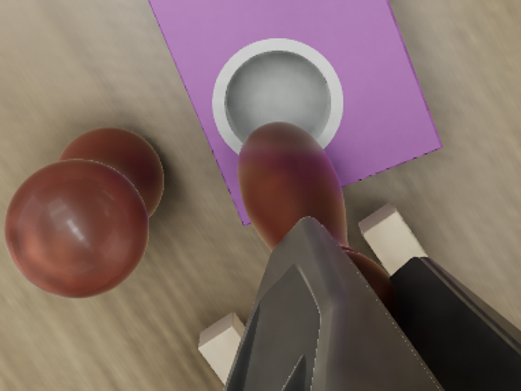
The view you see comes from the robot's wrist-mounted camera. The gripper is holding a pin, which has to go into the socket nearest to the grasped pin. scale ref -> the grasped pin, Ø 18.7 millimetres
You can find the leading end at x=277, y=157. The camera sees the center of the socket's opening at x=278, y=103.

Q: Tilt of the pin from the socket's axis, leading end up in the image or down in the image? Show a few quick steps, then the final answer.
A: Leading end at x=277, y=157
30 mm back along its center line: x=300, y=216
If it were straight, that would be at x=280, y=191
The difference has a component of 25.9 px down in the image
At about 5.37 px/mm, that's 25.9 / 5.37 = 4.8 mm
Its rear end leans asin(4.8 / 30) = 9° that way, so its leading end points up in the image
Answer: Up
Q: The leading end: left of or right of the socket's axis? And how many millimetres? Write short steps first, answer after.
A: Leading end at x=277, y=157, socket at x=278, y=103
Gap along the axis ≈ 4.4 mm
Pushed straight in, it lands at x=277, y=153
Its miss has a component of 1.4 px left
Scale that way ≈ 4.68 px/mm
Offset = 1.4 / 4.68 = 0.3 mm
Answer: Left, 0.3 mm
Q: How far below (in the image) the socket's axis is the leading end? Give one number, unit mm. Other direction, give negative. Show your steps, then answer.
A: Leading end at x=277, y=157, socket at x=278, y=103
Gap along the axis ≈ 4.4 mm
Pushed straight in, it lands at x=277, y=153
Its miss has a component of 49.6 px down in the image
Scale that way ≈ 4.6 px/mm
Offset = 49.6 / 4.6 = 10.8 mm
Answer: 10.8
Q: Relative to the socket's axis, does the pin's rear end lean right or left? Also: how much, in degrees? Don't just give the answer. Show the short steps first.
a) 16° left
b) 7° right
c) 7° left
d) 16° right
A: Leading end at x=277, y=157
30 mm back along its center line: x=300, y=216
If it were straight, that would be at x=280, y=191
The difference has a component of 19.7 px right
At about 5.54 px/mm, that's 19.7 / 5.54 = 3.6 mm
Its rear end leans asin(3.6 / 30) = 7° that way, so its leading end points left
Answer: b
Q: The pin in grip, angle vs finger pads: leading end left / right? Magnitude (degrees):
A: 0°
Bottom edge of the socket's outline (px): x=278, y=156
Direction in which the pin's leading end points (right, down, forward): [-0.19, -0.33, 0.92]
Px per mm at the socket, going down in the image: 4.6
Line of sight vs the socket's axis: 9°
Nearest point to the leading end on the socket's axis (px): x=278, y=106
